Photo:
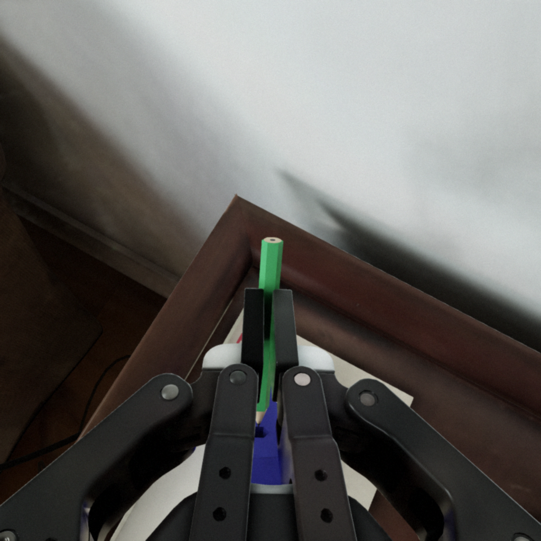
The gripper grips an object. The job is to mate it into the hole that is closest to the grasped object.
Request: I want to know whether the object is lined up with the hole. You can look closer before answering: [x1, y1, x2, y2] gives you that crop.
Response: [200, 350, 300, 450]
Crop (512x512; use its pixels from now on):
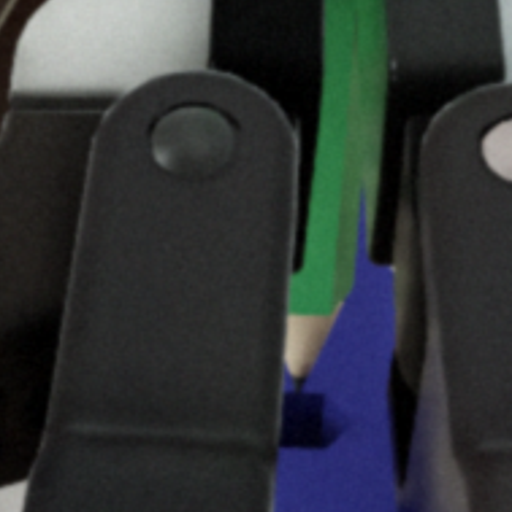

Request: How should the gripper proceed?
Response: Tilt the object's rear end 8 deg away from the camera, pivoting on its leading end. Then slide it straight in.

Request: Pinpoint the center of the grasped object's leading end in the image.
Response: (297, 393)

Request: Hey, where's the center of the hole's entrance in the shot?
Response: (300, 419)

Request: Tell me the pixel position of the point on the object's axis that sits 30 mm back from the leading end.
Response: (320, 100)

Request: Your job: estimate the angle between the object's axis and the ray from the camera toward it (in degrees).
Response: 48 deg

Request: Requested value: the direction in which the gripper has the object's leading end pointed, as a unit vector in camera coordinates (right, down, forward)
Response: [-0.07, 0.92, 0.38]

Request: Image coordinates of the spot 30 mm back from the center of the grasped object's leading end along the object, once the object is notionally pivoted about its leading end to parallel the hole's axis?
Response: (320, 74)

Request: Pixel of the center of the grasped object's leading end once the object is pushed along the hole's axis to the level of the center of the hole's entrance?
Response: (296, 418)

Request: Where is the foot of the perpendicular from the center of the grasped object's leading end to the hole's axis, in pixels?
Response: (301, 394)
